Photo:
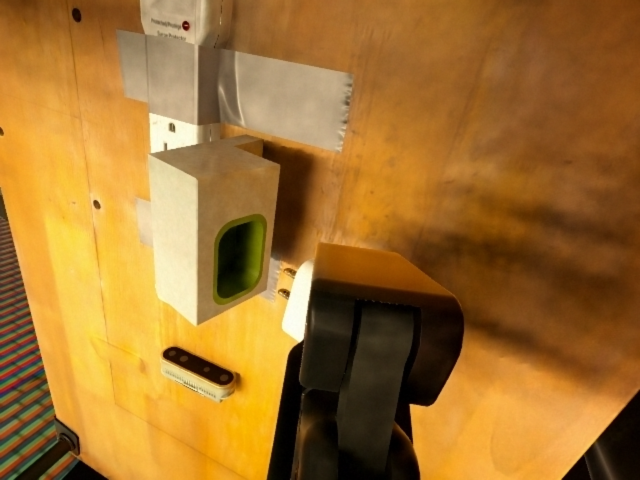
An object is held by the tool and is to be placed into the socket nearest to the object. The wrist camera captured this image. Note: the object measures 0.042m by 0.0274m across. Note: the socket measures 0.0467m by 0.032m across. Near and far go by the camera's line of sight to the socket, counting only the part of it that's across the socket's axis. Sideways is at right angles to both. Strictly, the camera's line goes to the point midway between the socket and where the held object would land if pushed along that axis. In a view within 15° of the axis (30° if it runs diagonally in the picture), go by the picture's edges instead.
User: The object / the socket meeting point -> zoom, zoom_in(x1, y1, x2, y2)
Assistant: zoom_in(160, 160, 330, 330)
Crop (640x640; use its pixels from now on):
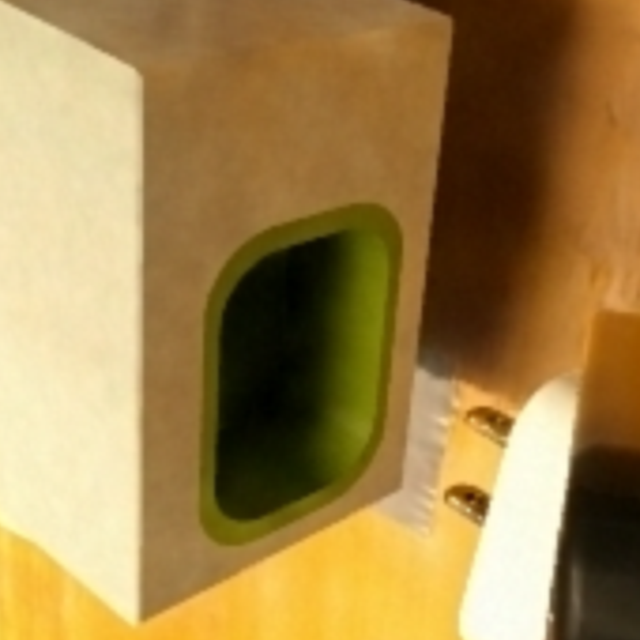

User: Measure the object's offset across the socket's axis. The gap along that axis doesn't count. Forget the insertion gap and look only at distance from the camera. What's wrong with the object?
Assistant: Too far from the camera.

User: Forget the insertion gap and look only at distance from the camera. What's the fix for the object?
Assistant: Move it toward the camera.

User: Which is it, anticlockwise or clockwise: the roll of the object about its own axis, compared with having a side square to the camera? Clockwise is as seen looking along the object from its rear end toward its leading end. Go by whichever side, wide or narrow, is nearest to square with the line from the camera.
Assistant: Anticlockwise

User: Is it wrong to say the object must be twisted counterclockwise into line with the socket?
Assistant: No

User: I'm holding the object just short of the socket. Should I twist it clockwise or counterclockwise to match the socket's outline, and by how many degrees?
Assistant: Counterclockwise, 11 degrees.

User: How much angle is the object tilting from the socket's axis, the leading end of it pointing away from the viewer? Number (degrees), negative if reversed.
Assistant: 0

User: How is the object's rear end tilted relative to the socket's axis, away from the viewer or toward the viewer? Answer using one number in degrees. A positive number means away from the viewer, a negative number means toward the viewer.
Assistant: 0

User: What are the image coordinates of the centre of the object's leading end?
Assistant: [462, 451]

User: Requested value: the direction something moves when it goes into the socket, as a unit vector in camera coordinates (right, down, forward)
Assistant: [-0.77, -0.39, 0.50]

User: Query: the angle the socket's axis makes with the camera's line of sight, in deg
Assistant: 51 degrees

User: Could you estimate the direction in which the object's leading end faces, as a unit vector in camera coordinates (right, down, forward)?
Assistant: [-0.77, -0.39, 0.50]

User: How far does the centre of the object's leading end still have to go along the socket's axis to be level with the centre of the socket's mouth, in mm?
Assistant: 28.5 mm

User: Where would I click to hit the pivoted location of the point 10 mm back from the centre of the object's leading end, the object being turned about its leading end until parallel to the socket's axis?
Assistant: [513, 482]

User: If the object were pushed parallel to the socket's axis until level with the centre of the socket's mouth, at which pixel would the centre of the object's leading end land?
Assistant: [329, 368]

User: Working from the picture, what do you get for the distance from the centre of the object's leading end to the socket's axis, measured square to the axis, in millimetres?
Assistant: 5.2 mm
